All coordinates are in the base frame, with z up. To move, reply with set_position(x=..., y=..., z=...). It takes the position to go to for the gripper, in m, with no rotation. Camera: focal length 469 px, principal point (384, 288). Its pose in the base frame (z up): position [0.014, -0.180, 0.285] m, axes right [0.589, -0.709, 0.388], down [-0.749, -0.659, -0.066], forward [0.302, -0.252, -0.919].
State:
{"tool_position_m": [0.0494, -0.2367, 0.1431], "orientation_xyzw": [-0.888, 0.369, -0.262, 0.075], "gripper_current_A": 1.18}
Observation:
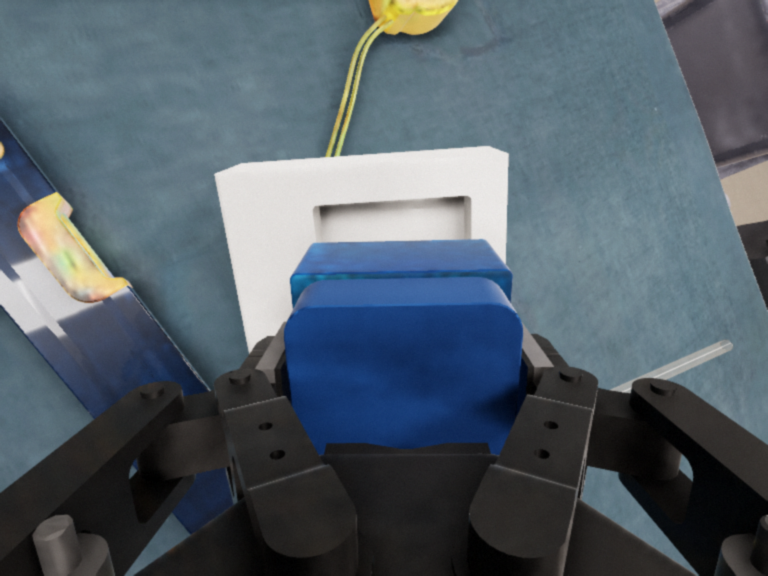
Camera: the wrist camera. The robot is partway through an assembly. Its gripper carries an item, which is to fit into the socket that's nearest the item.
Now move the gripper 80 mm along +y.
set_position(x=0.0494, y=-0.1567, z=0.1431)

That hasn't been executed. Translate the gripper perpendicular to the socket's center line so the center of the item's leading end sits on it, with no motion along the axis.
set_position(x=0.0539, y=-0.2300, z=0.1461)

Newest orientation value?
[-0.888, 0.369, -0.262, 0.075]
